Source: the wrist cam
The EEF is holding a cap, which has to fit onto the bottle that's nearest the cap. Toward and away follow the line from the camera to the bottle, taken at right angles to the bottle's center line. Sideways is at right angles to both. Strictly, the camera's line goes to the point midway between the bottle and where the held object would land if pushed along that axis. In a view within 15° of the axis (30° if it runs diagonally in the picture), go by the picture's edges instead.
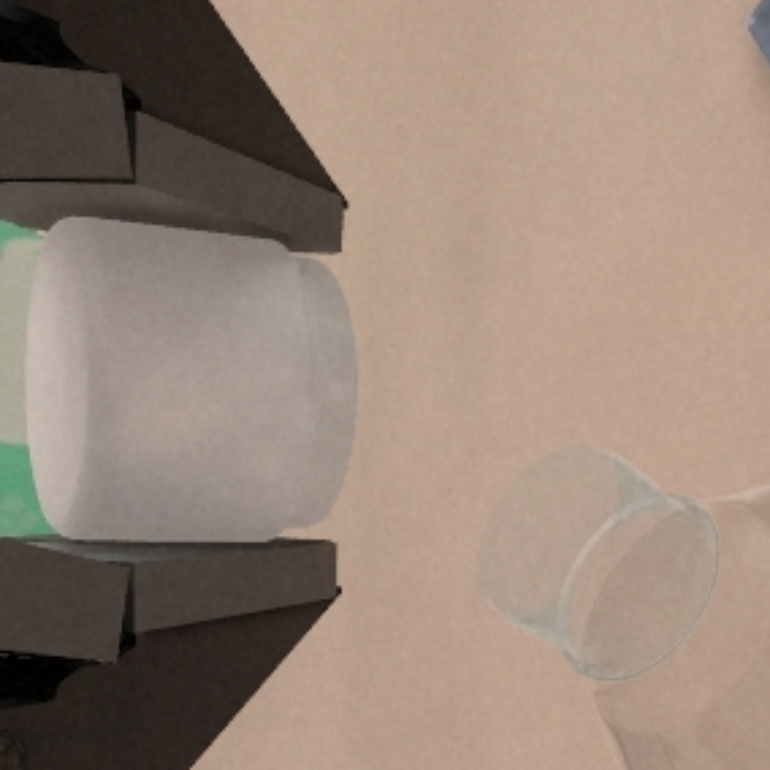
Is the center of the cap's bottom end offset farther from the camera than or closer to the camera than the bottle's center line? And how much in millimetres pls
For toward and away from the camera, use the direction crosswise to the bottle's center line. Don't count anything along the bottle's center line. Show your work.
Leading end at x=309, y=394, bottle at x=557, y=534
Gap along the axis ≈ 40.9 mm
Pushed straight on, it lands at x=568, y=558
Its miss has a component of 23.3 px closer to the camera
Scale that way ≈ 4.56 px/mm
Offset = 23.3 / 4.56 = 5.1 mm
Answer: Closer, 5.1 mm
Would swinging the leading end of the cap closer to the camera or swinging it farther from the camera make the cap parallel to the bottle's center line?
Farther
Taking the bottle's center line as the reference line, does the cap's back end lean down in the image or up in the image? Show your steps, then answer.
Leading end at x=309, y=394
20 mm back along its center line: x=105, y=380
If it were straight, that would be at x=142, y=288
The difference has a component of 98.8 px down in the image
At about 10.19 px/mm, that's 98.8 / 10.19 = 9.7 mm
Its back end leans asin(9.7 / 20) = 29° that way, so its leading end points up in the image
Answer: Down
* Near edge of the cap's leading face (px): x=357, y=429
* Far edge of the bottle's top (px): x=508, y=504
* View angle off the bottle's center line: 54°
